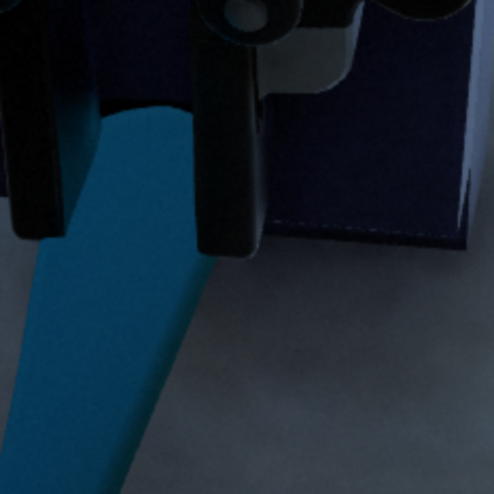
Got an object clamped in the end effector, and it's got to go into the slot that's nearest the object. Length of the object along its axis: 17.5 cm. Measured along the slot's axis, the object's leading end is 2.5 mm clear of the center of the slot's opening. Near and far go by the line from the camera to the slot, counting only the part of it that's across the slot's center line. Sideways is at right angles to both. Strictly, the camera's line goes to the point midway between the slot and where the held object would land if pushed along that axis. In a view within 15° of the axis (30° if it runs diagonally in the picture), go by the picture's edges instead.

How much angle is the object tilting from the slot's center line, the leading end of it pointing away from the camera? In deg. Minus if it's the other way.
-22
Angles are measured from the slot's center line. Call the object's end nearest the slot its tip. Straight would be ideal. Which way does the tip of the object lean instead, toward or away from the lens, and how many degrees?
Toward the lens, 22°
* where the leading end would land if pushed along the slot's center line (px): [170, 114]
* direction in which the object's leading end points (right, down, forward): [0.08, -0.61, 0.79]
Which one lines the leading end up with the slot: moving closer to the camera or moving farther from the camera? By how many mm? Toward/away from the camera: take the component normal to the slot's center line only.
farther, 2.8 mm
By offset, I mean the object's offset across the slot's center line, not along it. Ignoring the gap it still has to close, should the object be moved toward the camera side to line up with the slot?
No
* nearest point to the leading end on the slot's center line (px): [159, 138]
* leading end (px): [167, 118]
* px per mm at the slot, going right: 7.6
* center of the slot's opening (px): [161, 133]
